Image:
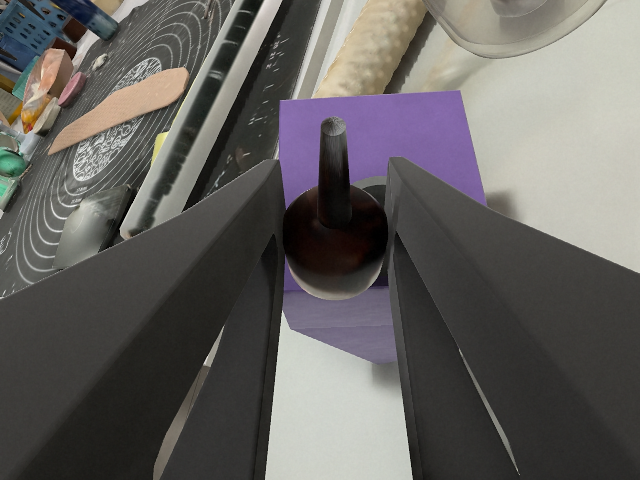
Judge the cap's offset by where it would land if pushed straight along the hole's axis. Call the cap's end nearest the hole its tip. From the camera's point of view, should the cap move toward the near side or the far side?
Toward the far side.
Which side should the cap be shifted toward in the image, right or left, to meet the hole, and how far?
Right, 10.6 mm
